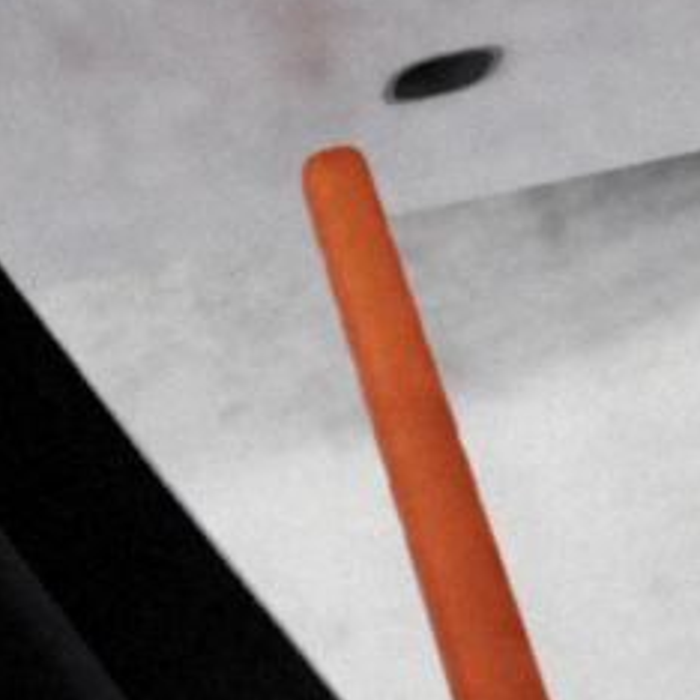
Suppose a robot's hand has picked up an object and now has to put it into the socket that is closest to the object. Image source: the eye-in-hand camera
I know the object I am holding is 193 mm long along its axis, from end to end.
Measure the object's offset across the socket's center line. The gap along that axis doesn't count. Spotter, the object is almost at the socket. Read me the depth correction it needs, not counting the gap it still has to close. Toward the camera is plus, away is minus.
-2 mm
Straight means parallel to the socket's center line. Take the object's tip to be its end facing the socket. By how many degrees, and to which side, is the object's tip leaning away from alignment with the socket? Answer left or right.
3 degrees, left
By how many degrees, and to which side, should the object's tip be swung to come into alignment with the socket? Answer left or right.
3 degrees, right
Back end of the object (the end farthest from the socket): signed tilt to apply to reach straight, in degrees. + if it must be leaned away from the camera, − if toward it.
7°
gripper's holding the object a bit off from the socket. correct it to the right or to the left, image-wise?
to the right
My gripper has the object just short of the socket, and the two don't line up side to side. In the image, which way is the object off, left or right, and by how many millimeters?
Left, 9 mm
